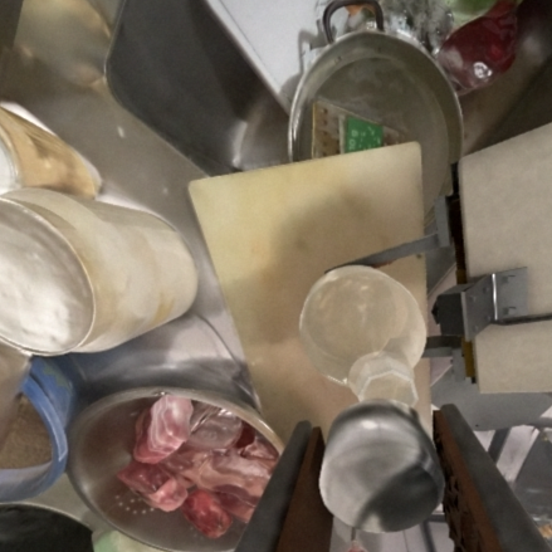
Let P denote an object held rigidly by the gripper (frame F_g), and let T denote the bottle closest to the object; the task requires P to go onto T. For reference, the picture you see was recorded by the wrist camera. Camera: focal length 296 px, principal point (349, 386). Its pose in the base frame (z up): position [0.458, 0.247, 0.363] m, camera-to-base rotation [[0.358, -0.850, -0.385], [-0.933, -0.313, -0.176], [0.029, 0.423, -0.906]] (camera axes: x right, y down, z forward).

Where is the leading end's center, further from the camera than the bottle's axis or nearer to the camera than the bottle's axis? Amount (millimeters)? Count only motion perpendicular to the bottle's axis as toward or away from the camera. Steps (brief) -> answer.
Leading end at (378, 441), bottle at (388, 398)
Gap along the axis ≈ 34.9 mm
Pushed straight on, it lands at (368, 389)
Its miss has a component of 13.3 px nearer to the camera
Scale that way ≈ 2.21 px/mm
Offset = 13.3 / 2.21 = 6.0 mm
=> nearer, 6.0 mm
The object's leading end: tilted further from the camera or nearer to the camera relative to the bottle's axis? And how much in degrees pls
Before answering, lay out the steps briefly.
If it were straight, the object would be seen about 36° from end-on
It's seen about 40° from end-on
Its back end leans 40 - 36 = 4° further from the camera, so its leading end points nearer to the camera
=> nearer, 4°
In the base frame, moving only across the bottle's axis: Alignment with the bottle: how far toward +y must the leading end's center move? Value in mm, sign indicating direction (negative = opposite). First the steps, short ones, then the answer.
Move to the right ≈ 7.0 mm, along [0.60, -0.80, 0.00]
Move further from the camera ≈ 6.0 mm, along [-0.80, -0.60, 0.00]
y: 7.0 × -0.8 + 6.0 × -0.6 = -9.2 mm
=> -9.2
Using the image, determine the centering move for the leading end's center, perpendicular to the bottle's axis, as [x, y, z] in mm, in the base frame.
[-0.7, -9.2, 0.0]
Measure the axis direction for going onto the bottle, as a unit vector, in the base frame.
[0.00, 0.00, -1.00]
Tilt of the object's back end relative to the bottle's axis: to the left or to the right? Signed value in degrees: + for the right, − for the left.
-6
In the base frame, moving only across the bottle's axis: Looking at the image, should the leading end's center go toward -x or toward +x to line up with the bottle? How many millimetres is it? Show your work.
Move to the right ≈ 7.0 mm, along [0.60, -0.80, 0.00]
Move further from the camera ≈ 6.0 mm, along [-0.80, -0.60, 0.00]
x: 7.0 × 0.6 + 6.0 × -0.8 = -0.6 mm
=> -x, 0.6 mm
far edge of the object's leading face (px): (389, 477)
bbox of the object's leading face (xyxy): [328, 398, 431, 478]
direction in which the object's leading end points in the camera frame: [0.05, -0.49, 0.87]
